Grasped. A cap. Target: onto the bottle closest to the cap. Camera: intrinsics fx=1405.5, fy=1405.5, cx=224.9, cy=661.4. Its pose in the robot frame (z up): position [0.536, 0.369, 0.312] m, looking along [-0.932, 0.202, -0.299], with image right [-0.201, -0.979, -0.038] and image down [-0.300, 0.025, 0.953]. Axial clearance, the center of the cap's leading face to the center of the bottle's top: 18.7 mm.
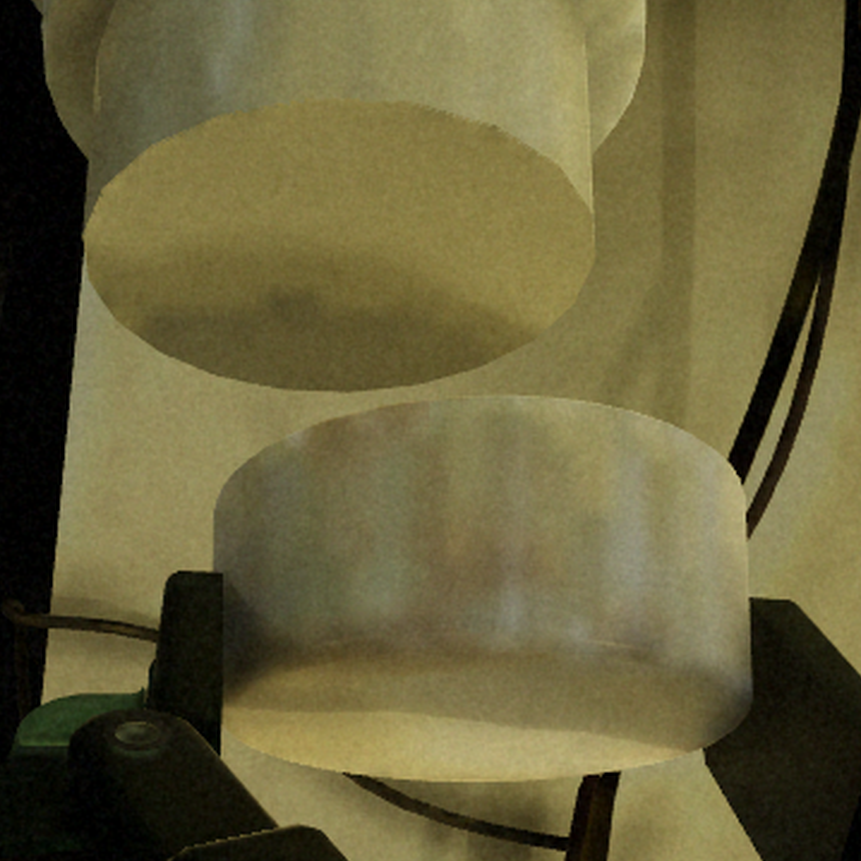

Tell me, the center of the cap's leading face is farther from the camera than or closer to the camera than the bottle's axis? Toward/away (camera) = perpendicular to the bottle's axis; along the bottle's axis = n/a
Farther
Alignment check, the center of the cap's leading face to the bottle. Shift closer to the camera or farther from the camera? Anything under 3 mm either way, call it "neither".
Closer
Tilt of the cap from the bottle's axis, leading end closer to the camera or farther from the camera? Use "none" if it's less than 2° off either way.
none
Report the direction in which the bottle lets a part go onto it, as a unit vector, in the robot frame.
[0.00, 0.00, -1.00]
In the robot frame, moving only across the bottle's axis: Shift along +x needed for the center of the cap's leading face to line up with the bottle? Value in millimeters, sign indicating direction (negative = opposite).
25
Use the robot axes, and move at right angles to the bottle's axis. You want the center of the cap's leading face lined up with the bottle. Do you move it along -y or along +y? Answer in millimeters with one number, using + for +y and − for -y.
13
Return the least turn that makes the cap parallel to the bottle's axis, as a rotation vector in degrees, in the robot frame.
[0, 0, 0]
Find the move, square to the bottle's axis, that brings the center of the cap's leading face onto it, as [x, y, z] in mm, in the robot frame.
[24.8, 13.4, 0.0]
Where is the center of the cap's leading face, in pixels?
x=470, y=512
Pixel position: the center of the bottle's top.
x=336, y=271
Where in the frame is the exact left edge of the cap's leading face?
x=216, y=515
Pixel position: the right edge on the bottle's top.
x=597, y=261
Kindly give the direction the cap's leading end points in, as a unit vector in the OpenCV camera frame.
[0.04, -0.95, 0.30]
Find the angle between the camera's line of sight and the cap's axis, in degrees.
67°
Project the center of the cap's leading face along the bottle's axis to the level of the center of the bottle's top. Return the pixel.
x=468, y=374
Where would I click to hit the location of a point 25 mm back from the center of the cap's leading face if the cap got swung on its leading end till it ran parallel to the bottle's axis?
x=473, y=713
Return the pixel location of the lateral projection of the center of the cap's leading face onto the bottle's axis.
x=333, y=424
